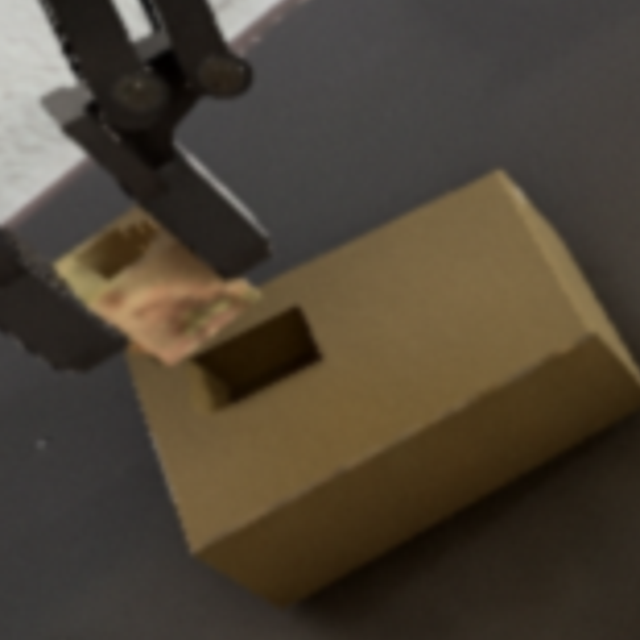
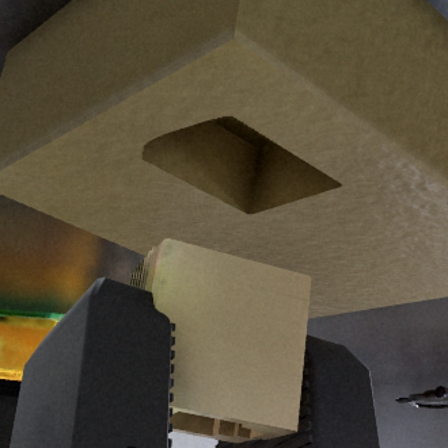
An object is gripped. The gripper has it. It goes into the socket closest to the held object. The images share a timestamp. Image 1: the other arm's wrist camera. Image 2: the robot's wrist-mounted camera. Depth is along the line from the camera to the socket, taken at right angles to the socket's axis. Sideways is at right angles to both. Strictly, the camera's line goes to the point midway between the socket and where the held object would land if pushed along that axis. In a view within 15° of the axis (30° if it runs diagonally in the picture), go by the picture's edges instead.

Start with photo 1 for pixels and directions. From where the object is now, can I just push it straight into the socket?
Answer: No. Roll the object 21.4° clockwise, as seen from its back end. Then push it straight in.
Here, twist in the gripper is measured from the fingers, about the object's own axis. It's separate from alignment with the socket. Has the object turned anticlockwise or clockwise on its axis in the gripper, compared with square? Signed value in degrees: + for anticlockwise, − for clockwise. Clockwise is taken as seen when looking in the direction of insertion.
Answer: 9.0
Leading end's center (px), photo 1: [191, 317]
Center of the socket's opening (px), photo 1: [250, 361]
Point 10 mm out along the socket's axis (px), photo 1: [206, 326]
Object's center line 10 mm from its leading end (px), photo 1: [142, 278]
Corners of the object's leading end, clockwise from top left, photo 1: [118, 339], [214, 268], [262, 296], [167, 369]
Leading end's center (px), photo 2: [215, 276]
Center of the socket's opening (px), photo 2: [236, 168]
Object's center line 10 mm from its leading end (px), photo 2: [203, 367]
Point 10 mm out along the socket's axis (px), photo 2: [223, 251]
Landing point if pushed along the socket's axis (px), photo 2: [232, 168]
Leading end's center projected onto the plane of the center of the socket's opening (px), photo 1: [248, 363]
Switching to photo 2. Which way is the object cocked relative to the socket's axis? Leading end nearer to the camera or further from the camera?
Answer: Further
